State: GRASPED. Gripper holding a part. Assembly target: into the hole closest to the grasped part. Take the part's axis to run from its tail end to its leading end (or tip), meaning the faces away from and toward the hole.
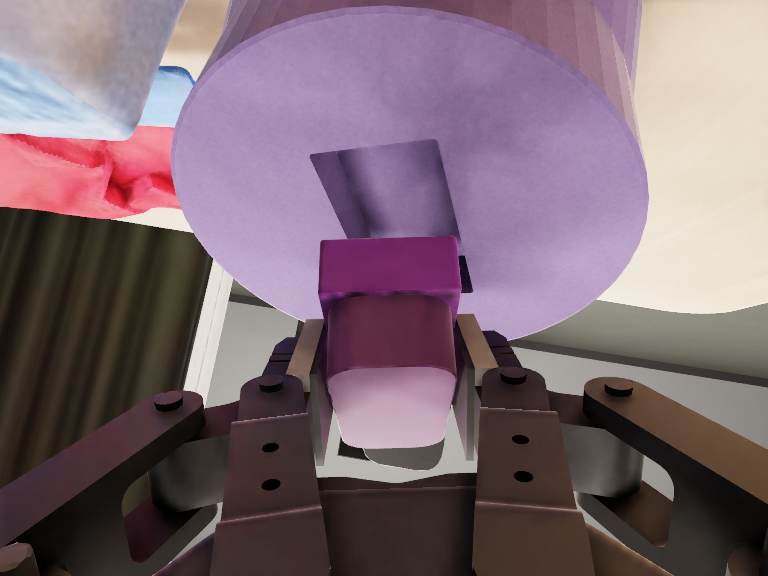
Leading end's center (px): (389, 302)
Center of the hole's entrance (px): (399, 230)
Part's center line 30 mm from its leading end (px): (392, 407)
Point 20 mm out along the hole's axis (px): (391, 281)
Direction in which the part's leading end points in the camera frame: [-0.02, -0.86, 0.51]
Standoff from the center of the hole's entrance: 30.2 mm
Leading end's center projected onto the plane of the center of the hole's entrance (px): (402, 222)
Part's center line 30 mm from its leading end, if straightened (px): (373, 401)
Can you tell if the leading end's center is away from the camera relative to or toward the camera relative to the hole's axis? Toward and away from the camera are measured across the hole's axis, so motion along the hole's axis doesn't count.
Toward
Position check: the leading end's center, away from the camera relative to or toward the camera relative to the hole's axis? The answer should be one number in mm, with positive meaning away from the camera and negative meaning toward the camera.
-3.8
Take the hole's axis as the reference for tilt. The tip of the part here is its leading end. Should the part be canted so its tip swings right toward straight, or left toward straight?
Right
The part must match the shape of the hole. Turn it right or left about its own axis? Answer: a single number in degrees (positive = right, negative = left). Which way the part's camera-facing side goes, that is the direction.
-14
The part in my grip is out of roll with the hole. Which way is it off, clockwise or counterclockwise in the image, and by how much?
Clockwise, by 14°.
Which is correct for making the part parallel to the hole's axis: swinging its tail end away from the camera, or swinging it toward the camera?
Toward
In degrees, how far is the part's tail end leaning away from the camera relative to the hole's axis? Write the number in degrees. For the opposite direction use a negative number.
+5
